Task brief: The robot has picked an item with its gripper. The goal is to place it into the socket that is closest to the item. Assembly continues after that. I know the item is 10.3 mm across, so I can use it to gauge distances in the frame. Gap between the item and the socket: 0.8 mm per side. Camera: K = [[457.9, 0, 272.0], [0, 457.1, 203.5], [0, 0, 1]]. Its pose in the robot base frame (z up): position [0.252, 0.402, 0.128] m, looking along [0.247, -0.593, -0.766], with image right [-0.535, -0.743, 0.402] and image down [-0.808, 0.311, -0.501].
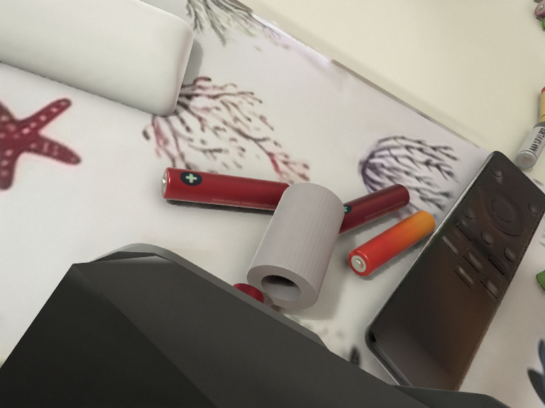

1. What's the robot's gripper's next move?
Shift the item 7.8 mm right and 3.6 mm closer to the camera. Then slide it straight in.
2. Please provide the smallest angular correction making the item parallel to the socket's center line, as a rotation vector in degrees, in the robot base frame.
[1, 0, -1]
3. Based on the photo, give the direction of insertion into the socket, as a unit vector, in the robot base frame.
[0.55, -0.84, 0.00]
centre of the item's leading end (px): (249, 289)
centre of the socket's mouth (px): (281, 288)
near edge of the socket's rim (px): (286, 277)
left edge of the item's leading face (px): (233, 282)
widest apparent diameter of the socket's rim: 43 px
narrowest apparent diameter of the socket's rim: 22 px
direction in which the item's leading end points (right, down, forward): [0.32, -0.71, 0.62]
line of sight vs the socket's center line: 60°
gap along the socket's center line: 2.1 mm
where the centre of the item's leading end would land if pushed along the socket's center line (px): (252, 283)
